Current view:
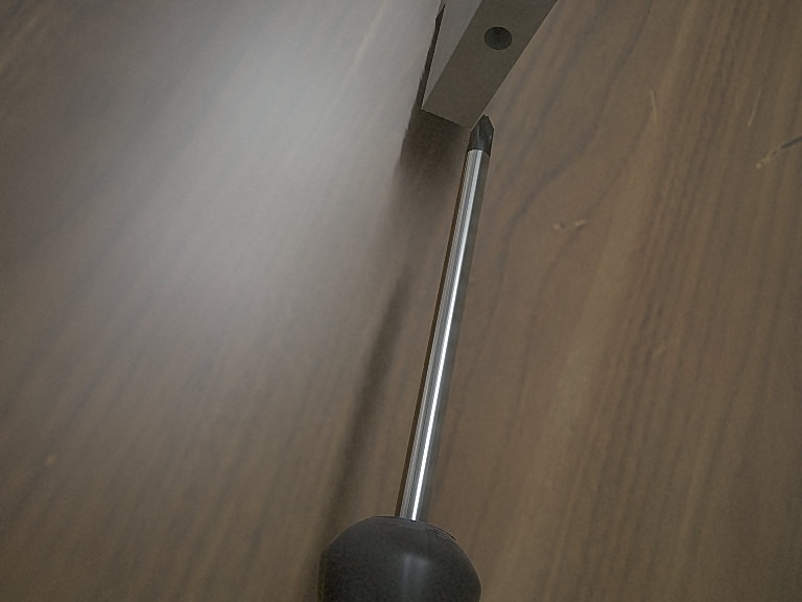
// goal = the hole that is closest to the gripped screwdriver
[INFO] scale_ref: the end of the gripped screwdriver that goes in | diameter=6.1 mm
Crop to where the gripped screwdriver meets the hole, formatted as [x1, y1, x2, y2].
[410, 0, 660, 250]
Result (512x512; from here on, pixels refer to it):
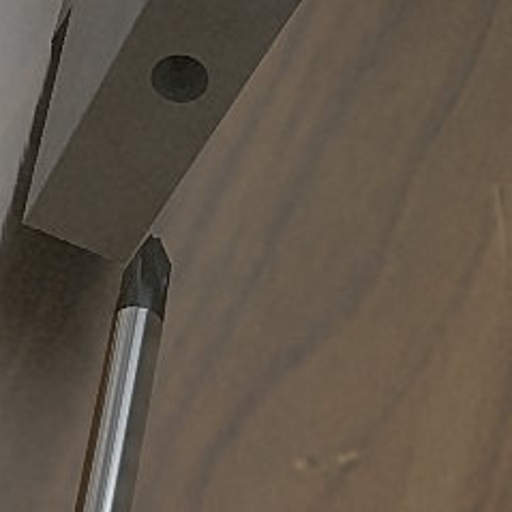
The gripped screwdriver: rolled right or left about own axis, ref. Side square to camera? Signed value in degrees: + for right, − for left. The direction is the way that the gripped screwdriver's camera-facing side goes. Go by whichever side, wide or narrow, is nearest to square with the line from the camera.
18
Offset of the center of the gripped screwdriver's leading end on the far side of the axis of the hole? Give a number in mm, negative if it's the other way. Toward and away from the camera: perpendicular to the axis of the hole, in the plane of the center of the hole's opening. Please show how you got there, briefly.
Leading end at (153, 239), hole at (179, 79)
Gap along the axis ≈ 26.3 mm
Pushed straight in, it lands at (177, 94)
Its miss has a component of 15.3 px farther from the camera
Scale that way ≈ 6.4 px/mm
Offset = 15.3 / 6.4 = 2.4 mm
Final answer: 2.4
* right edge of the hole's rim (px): (208, 83)
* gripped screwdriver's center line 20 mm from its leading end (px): (129, 363)
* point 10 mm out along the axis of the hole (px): (170, 132)
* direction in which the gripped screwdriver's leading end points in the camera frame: [0.19, -0.84, 0.51]
